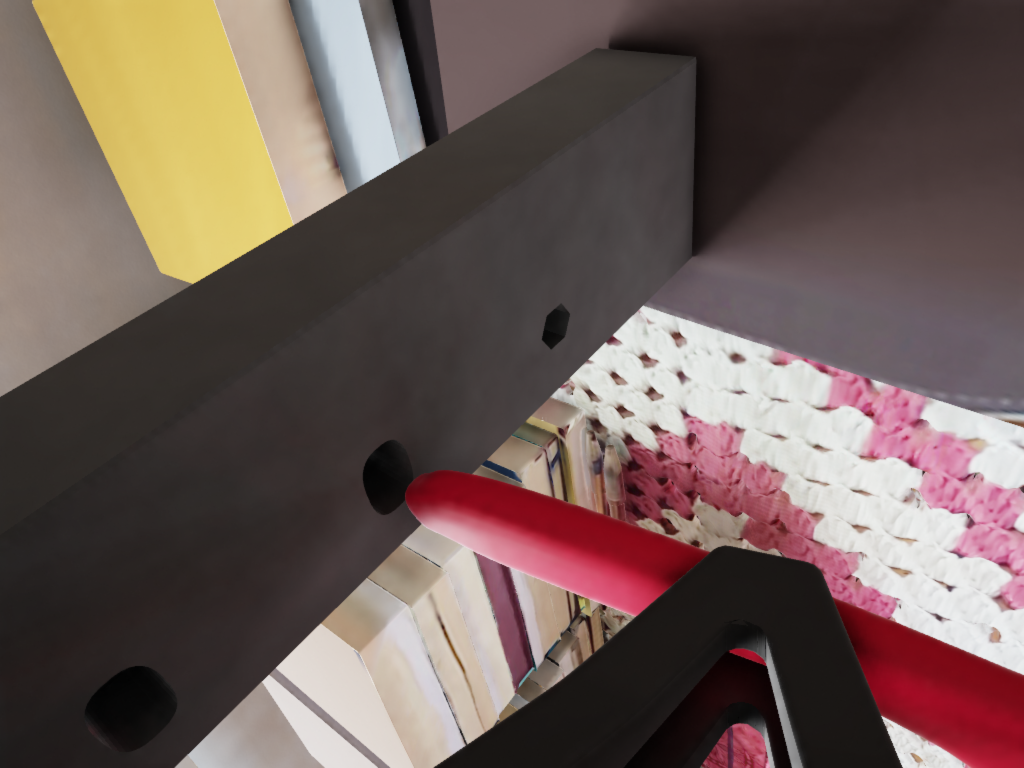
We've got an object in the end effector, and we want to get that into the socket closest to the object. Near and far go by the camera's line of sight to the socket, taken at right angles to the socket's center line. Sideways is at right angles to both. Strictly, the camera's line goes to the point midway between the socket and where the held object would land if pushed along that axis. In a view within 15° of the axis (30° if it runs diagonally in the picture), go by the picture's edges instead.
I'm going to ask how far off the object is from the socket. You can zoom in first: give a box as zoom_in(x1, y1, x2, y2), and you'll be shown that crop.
zoom_in(370, 390, 720, 740)
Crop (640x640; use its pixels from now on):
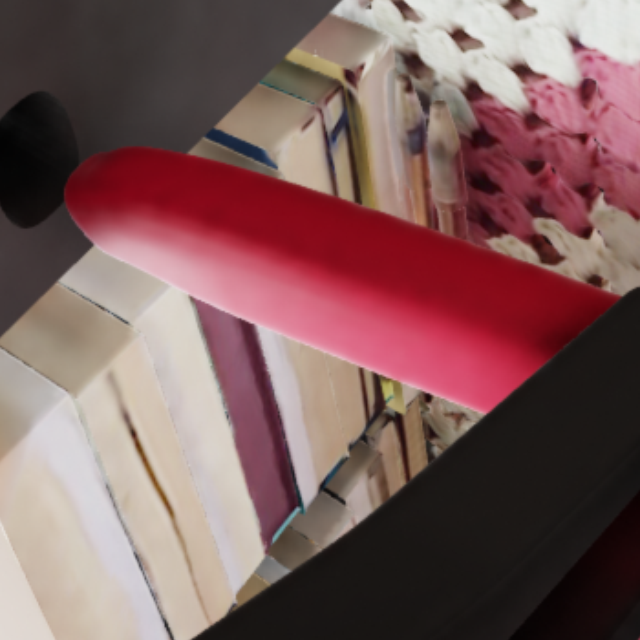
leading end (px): (78,182)
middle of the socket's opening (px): (34,160)
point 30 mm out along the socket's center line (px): (245,283)
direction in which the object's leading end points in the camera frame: [-0.81, -0.20, 0.55]
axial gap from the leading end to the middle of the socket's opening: 4 mm
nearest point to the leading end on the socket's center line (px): (60,175)
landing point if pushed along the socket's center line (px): (53,168)

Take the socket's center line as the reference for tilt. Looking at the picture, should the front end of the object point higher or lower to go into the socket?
higher

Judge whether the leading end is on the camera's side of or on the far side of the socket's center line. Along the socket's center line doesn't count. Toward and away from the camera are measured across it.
far side

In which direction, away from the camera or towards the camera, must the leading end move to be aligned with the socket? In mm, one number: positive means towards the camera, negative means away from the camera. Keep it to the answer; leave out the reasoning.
3
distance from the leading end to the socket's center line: 4 mm
